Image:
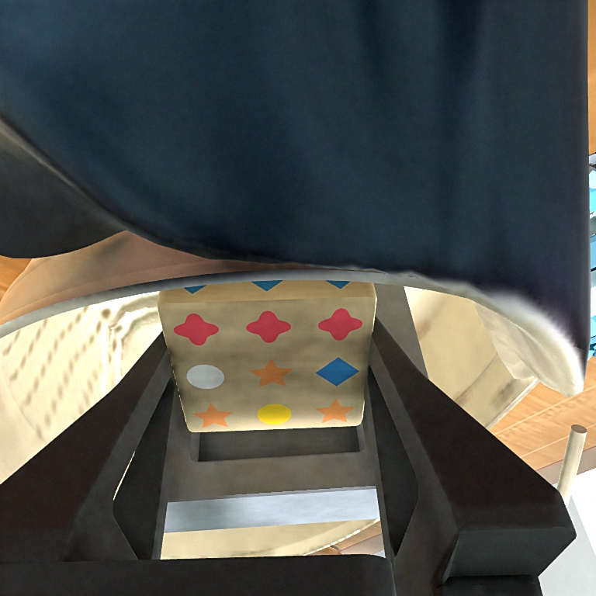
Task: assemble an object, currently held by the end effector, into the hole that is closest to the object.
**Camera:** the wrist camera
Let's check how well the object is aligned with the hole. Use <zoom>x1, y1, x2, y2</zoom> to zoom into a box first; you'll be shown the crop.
<zoom>160, 190, 470, 500</zoom>
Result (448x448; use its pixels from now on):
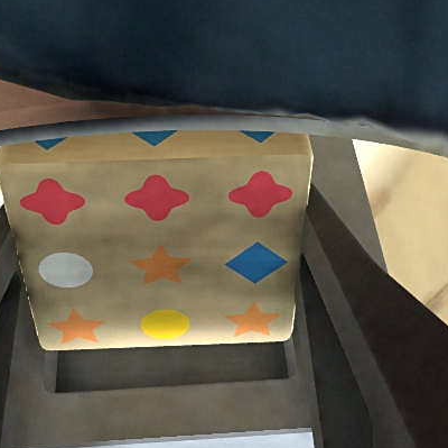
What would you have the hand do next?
Swing the object's back end 7° closer to the camera, pivoting on its leading end. Shift the object 3.1 mm closer to the camera. Then slide it straight in.
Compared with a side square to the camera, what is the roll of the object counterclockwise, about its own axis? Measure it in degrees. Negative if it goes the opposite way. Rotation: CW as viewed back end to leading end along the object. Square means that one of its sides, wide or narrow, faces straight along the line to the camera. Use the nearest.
-2
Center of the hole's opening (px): (166, 276)
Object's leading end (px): (165, 254)
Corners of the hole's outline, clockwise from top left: (58, 193), (267, 181), (298, 378), (41, 394)
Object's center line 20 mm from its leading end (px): (162, 196)
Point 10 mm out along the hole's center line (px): (165, 253)
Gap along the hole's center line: 5.3 mm
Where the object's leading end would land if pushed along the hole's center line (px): (166, 266)
